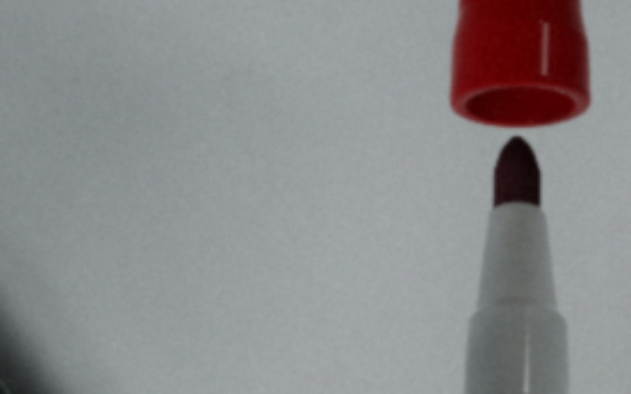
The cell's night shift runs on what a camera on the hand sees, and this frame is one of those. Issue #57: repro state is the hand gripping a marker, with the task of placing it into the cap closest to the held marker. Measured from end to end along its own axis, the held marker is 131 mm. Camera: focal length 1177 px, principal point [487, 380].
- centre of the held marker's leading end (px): [516, 138]
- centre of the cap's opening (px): [520, 106]
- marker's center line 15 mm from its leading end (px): [516, 276]
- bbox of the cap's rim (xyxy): [467, 88, 573, 123]
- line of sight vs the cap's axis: 71°
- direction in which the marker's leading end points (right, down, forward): [0.01, -0.93, 0.37]
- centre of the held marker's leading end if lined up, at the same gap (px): [520, 140]
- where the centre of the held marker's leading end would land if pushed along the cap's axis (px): [517, 105]
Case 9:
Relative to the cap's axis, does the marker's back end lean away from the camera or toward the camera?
toward
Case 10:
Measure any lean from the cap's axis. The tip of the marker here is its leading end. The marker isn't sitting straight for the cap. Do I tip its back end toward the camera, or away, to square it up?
Away
